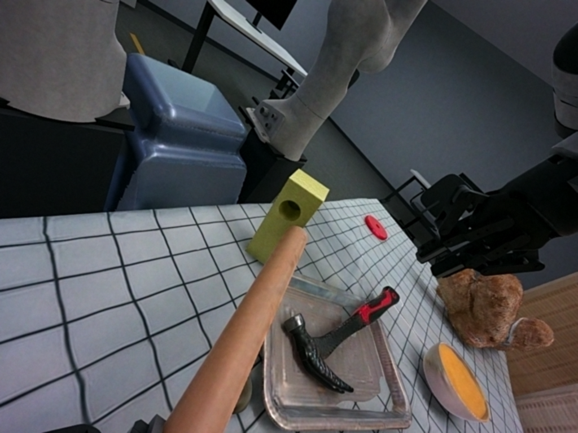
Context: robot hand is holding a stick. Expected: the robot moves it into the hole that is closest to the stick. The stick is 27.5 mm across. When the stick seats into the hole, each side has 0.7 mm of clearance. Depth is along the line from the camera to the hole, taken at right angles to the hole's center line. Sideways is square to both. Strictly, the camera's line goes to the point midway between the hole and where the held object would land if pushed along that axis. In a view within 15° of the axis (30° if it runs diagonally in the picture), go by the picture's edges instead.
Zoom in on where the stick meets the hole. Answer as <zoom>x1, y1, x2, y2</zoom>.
<zoom>230, 190, 360, 320</zoom>
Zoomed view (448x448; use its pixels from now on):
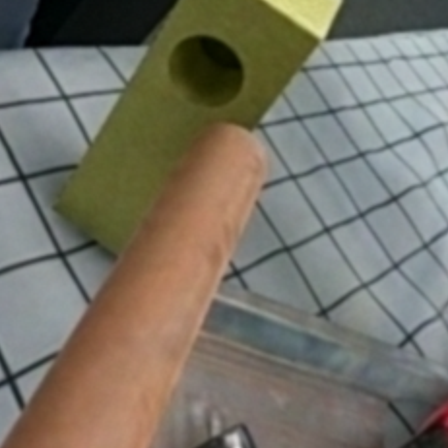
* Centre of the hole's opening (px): [205, 72]
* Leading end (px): [229, 157]
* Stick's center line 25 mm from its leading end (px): [207, 198]
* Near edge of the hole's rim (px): [223, 42]
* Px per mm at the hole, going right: 2.7
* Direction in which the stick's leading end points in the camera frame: [0.30, -0.45, 0.84]
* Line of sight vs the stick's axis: 36°
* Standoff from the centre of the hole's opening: 27.3 mm
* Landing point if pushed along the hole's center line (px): [250, 120]

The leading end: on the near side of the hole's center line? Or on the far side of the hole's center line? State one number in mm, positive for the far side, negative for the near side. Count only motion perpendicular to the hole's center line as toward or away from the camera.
6.8

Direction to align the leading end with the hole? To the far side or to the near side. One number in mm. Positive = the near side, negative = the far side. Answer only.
6.8

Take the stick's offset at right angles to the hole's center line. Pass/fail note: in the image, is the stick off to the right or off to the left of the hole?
Off to the right

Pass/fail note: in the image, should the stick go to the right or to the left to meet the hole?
To the left

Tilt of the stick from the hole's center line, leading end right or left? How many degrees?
1° left
